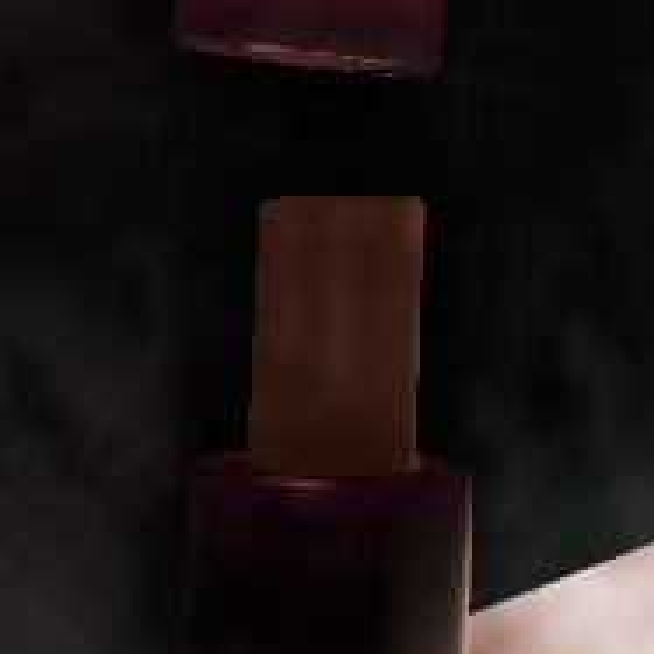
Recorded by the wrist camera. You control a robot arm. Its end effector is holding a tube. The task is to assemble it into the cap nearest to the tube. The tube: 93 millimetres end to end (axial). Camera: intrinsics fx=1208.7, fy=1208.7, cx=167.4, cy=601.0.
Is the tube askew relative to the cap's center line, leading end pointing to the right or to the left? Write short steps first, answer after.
Leading end at [341, 198]
30 mm back along its center line: [325, 600]
If it were straight, that would be at [280, 587]
The difference has a component of 45.3 px to the right
At about 12.62 px/mm, that's 45.3 / 12.62 = 3.6 mm
Its rear end leans asin(3.6 / 30) = 7° that way, so its leading end points to the left
Answer: Left
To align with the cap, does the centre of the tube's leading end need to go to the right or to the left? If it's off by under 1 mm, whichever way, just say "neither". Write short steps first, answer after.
Leading end at [341, 198], cap at [303, 60]
Gap along the axis ≈ 8.9 mm
Pushed straight in, it lands at [362, 63]
Its miss has a component of 58.8 px to the right
Scale that way ≈ 14.25 px/mm
Offset = 58.8 / 14.25 = 4.1 mm
Answer: Left
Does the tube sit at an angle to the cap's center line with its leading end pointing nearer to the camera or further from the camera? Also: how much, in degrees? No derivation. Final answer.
Further, 5°
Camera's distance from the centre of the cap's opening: 9.5 cm
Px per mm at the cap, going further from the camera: 1.0
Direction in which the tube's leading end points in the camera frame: [0.00, -0.96, -0.27]
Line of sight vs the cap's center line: 87°
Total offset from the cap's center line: 5.2 mm
